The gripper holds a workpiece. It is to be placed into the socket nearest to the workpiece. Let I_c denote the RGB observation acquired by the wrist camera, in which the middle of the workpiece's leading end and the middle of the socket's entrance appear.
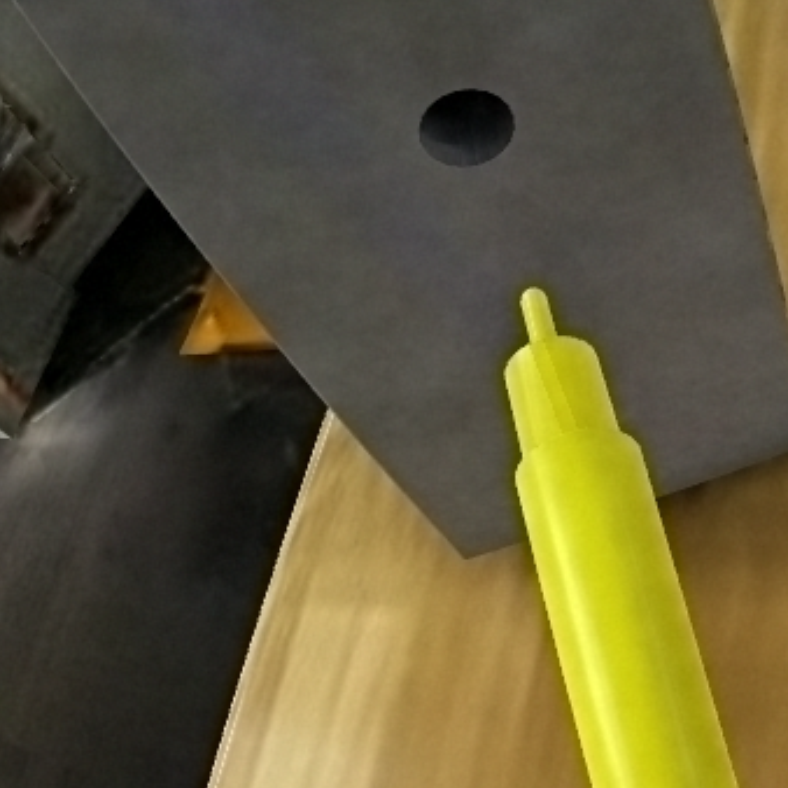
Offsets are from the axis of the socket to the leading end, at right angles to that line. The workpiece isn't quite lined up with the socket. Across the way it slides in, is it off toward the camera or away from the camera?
away
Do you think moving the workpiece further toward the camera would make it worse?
No
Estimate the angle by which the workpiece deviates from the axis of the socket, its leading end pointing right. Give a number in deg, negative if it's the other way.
-1.1
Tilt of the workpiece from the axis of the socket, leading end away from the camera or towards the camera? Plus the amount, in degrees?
0.3 degrees towards
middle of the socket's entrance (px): (466, 129)
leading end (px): (531, 291)
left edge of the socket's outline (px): (419, 139)
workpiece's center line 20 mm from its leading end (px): (575, 461)
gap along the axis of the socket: 22.8 mm
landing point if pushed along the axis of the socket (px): (498, 146)
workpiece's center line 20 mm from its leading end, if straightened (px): (570, 461)
